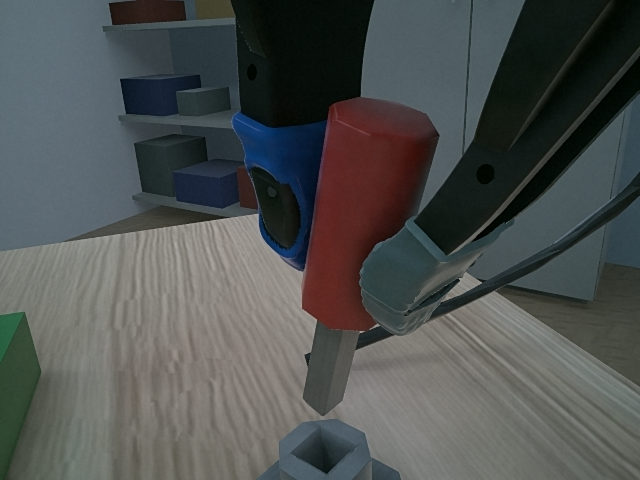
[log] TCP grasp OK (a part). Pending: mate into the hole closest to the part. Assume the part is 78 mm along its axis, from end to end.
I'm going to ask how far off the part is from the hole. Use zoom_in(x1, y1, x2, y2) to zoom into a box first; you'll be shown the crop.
zoom_in(210, 250, 440, 480)
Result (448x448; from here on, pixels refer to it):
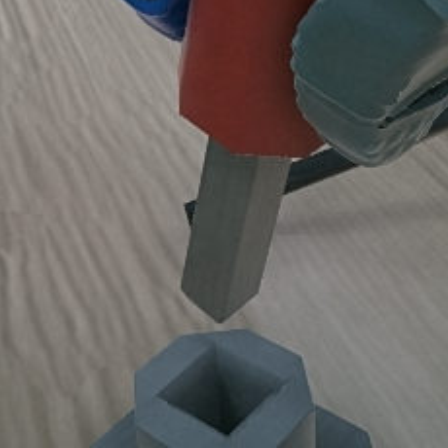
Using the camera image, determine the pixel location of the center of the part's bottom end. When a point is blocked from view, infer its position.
x=217, y=299
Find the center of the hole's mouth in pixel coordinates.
x=222, y=389
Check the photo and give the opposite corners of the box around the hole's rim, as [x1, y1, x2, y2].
[160, 346, 283, 436]
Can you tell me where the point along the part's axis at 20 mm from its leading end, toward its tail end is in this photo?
x=240, y=191
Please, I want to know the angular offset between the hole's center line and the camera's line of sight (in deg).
47
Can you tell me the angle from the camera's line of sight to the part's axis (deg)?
40
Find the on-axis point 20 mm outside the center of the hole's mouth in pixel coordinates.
x=216, y=268
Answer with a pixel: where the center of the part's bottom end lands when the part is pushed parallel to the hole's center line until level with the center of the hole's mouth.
x=221, y=387
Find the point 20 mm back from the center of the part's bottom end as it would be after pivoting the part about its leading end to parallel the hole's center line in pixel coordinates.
x=211, y=169
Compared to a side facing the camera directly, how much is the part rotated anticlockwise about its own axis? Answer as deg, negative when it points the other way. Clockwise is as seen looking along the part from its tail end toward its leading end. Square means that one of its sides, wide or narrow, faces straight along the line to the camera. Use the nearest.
-32
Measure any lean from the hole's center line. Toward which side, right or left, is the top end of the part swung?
right
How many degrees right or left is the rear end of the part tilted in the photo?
10° right.
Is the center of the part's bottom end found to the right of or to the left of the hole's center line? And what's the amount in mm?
0.1 mm left
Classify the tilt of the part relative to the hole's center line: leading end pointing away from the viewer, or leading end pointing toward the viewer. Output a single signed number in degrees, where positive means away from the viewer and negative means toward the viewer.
12
